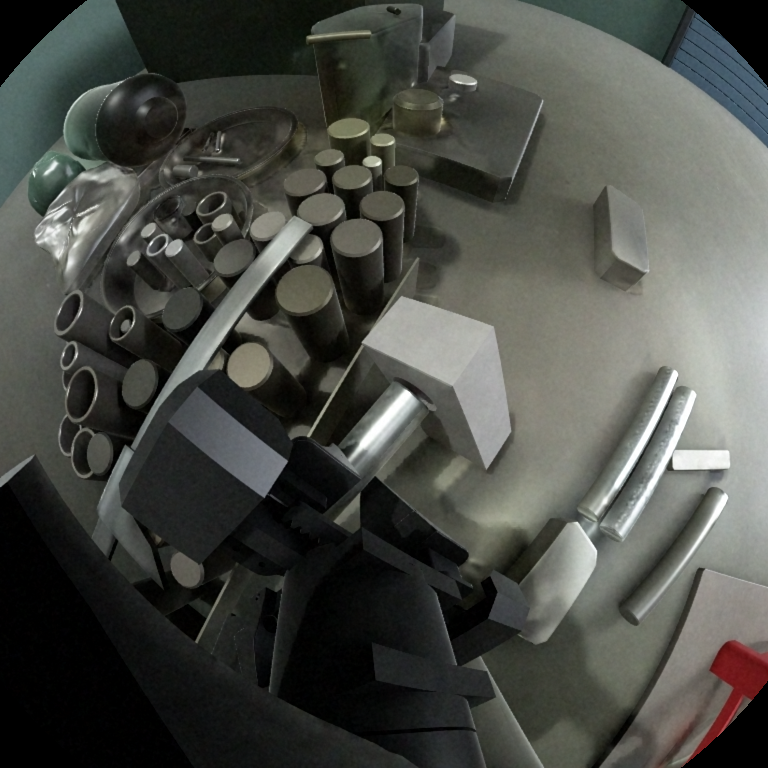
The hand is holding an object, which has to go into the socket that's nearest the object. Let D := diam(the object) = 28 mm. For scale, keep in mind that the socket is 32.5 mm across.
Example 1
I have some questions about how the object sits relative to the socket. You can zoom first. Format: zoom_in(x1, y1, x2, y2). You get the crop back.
zoom_in(320, 340, 460, 480)
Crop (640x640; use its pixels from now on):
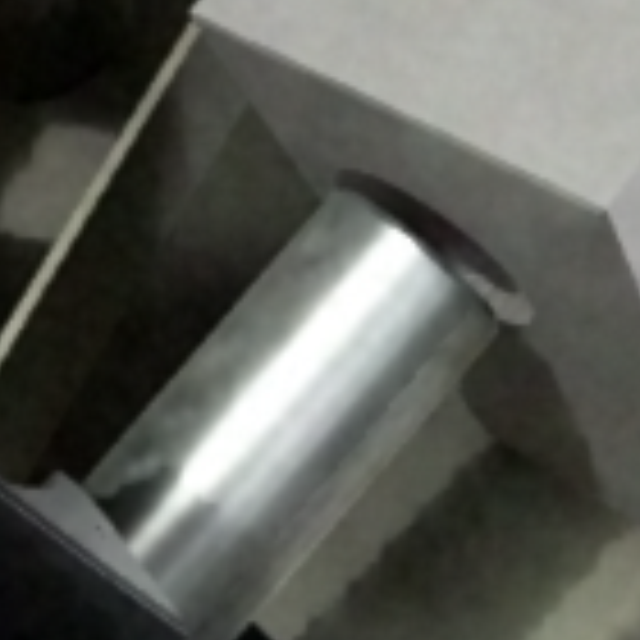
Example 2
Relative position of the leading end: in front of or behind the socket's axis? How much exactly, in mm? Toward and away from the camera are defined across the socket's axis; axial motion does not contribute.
Can't tell exactly from this view: somewhere between 12.0 mm in front and 1.0 mm in front. I'd look again from closer, or from another side.
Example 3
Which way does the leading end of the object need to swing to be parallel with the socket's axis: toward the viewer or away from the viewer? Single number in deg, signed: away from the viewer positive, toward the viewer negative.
8
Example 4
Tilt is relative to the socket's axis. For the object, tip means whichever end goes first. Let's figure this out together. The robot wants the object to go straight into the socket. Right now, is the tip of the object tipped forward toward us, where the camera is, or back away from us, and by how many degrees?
Forward toward us, 8 degrees.
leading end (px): (421, 254)
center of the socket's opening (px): (432, 248)
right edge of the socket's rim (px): (529, 322)
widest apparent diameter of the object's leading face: 215 px
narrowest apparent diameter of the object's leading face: 22 px
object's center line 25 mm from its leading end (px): (296, 401)
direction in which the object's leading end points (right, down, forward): [0.65, -0.76, 0.08]
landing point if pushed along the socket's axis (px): (432, 240)
